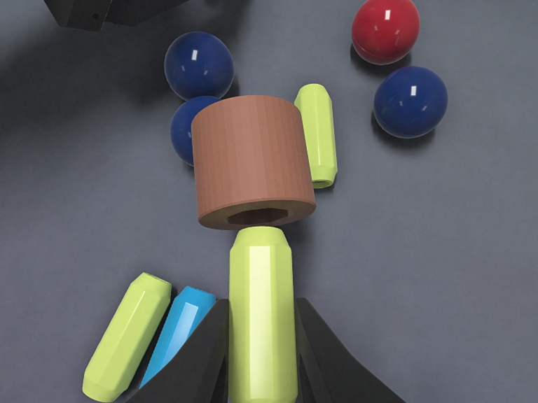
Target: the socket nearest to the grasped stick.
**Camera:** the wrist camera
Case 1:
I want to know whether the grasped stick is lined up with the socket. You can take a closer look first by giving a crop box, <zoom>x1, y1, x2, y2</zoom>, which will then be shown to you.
<zoom>130, 143, 390, 403</zoom>
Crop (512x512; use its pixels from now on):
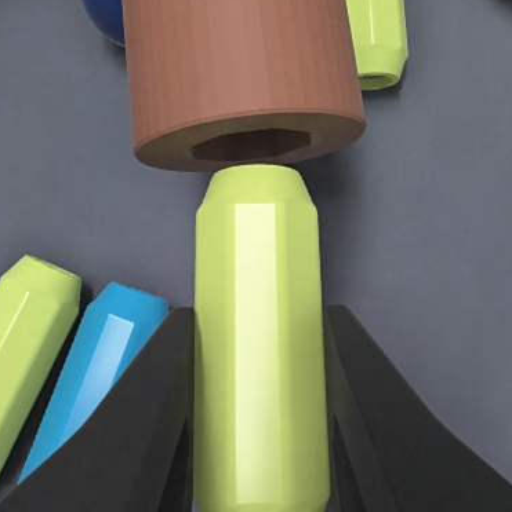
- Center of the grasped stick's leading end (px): [256, 174]
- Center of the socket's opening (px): [251, 146]
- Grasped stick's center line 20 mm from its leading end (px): [258, 305]
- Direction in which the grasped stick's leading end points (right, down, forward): [-0.03, -0.94, 0.33]
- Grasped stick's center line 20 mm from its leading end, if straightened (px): [272, 305]
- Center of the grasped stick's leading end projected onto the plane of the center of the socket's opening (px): [252, 143]

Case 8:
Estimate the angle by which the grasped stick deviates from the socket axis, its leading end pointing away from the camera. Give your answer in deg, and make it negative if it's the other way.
4

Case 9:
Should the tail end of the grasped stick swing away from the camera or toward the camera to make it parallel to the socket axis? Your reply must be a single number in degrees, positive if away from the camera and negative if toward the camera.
4

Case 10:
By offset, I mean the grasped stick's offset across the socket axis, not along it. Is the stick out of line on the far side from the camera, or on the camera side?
On the camera side, 2 mm.

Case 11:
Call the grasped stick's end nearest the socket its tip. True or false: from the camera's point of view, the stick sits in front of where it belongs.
True
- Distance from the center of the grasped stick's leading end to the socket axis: 2 mm
